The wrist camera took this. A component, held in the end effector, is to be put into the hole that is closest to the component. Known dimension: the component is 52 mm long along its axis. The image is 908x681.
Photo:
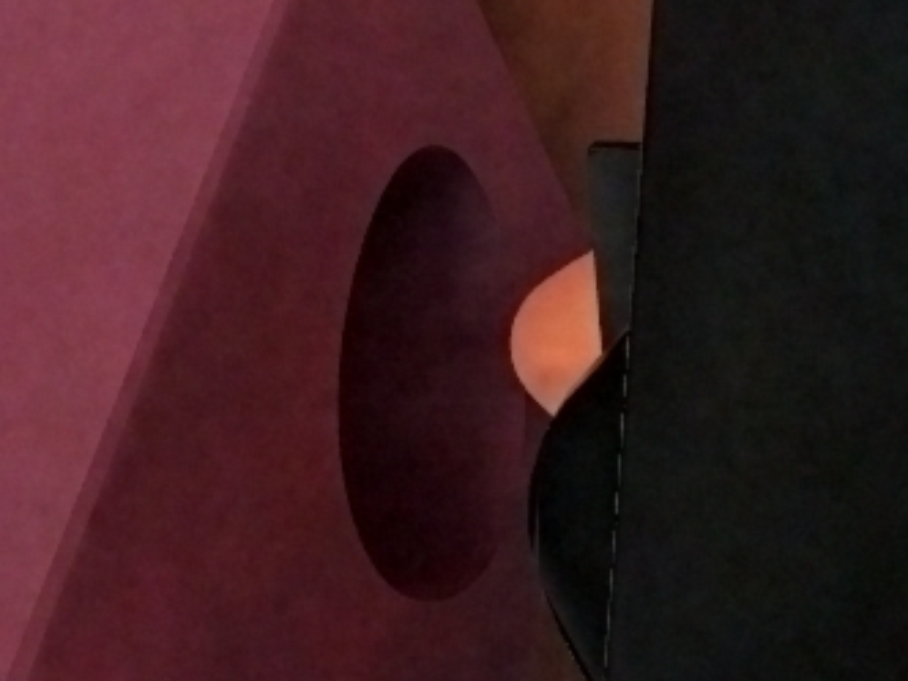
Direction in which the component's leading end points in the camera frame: [-0.93, -0.03, 0.38]
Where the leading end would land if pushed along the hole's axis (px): [435, 340]

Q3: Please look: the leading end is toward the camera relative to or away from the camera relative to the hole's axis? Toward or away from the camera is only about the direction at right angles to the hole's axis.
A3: Toward

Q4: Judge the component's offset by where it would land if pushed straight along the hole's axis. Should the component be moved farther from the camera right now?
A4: Yes

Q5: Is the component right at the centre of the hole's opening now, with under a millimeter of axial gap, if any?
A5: No
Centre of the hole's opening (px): [444, 378]

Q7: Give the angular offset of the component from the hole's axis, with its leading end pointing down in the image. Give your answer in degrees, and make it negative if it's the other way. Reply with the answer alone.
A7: -5.3

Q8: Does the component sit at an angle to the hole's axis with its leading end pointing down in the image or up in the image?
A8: Up

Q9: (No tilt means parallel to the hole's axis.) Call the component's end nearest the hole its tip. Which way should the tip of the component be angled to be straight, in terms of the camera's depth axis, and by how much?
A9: Toward the camera, 5.1°
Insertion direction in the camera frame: [-0.96, 0.06, 0.28]
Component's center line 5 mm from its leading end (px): [578, 342]
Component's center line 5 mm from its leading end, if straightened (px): [580, 336]
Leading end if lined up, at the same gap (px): [526, 376]
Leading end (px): [518, 338]
